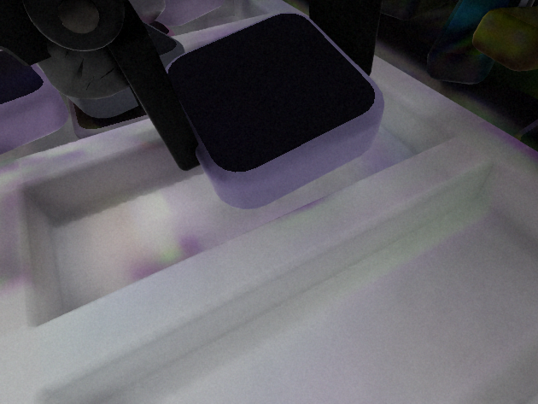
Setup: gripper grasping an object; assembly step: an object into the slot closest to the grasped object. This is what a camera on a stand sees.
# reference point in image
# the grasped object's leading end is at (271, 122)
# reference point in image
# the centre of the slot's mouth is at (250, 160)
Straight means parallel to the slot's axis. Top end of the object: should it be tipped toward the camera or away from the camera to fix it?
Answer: away

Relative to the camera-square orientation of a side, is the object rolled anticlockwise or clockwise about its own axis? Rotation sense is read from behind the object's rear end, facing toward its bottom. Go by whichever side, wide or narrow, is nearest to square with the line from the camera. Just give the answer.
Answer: Anticlockwise

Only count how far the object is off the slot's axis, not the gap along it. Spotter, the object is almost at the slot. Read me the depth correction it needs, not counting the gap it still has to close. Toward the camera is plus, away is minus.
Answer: -3.2 mm

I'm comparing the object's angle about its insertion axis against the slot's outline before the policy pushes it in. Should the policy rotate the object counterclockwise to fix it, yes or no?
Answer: Yes.

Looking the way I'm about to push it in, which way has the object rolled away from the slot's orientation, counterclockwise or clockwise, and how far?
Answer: Clockwise, 2°.

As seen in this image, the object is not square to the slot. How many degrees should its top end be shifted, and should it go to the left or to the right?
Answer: 5 degrees, to the right

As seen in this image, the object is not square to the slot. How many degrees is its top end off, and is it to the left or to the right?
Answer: 5 degrees, to the left

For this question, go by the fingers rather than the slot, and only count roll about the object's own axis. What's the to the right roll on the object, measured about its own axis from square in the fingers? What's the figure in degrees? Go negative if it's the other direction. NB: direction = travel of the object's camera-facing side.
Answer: -1
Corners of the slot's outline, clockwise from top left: (20, 188), (362, 74), (458, 135), (31, 328)
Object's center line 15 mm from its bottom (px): (265, 83)
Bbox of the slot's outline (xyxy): [20, 74, 458, 328]
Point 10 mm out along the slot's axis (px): (247, 135)
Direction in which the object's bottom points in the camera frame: [0.09, 0.46, 0.88]
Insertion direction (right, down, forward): [0.03, 0.68, 0.73]
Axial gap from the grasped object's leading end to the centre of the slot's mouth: 16.4 mm
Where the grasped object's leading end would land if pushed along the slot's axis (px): (273, 165)
